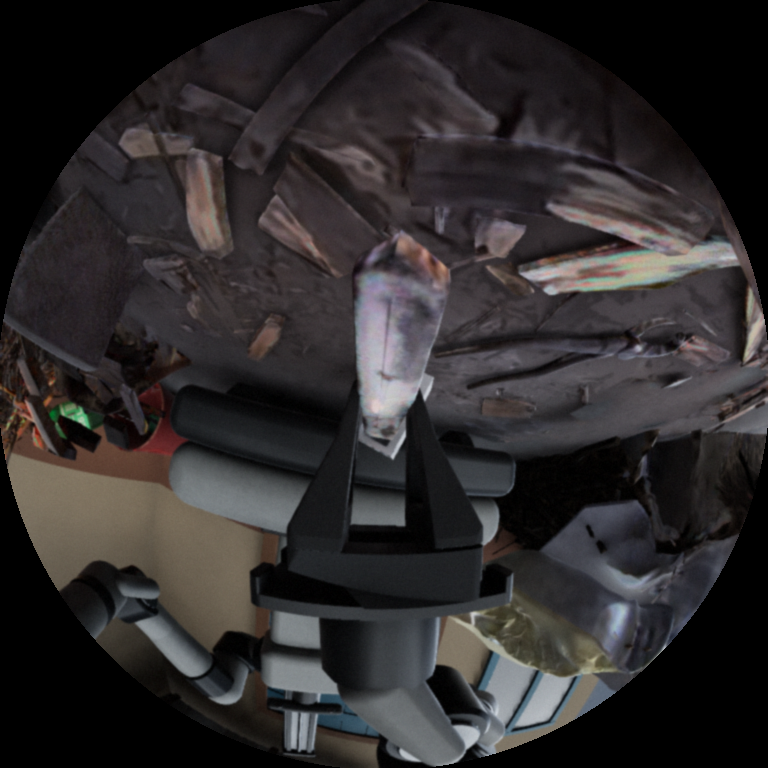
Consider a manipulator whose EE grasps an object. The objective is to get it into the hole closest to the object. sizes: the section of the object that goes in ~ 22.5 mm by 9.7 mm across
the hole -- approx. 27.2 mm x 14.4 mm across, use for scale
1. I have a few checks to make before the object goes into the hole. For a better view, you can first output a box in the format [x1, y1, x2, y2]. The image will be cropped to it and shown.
[320, 380, 420, 480]
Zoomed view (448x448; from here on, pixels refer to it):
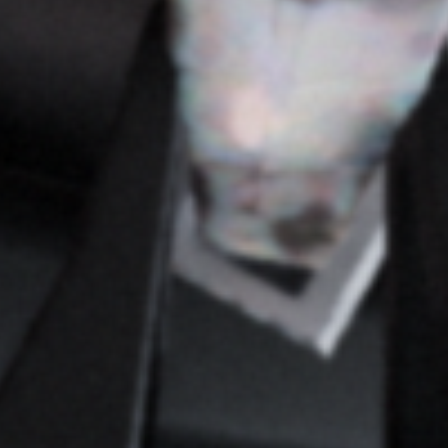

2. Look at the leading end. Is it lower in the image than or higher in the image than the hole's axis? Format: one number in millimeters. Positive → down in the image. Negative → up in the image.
2.3

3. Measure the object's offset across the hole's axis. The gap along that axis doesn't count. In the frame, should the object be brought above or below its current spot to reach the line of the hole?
Above

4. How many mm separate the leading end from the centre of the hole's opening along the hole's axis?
Can't tell exactly from nearly end-on: roughly 2 to 24 mm. A side view would help.

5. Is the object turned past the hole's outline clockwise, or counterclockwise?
counterclockwise

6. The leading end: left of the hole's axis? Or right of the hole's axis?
Right

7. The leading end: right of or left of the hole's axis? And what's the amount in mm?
Right, 3.7 mm

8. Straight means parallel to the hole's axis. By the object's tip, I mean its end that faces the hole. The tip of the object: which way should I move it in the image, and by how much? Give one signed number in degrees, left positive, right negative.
-8°

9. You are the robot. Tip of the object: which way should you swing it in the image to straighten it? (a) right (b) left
a
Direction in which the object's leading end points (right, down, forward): [-0.05, 0.38, 0.92]
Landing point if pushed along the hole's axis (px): (272, 244)
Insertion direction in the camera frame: [0.09, 0.35, 0.93]

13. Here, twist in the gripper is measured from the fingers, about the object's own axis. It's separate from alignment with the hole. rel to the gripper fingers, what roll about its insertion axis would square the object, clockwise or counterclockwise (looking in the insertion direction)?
counterclockwise

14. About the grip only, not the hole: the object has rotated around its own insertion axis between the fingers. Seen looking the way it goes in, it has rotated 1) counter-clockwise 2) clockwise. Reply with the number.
2
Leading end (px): (266, 234)

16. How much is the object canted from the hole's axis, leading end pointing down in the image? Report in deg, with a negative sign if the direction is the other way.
2
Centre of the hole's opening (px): (251, 231)
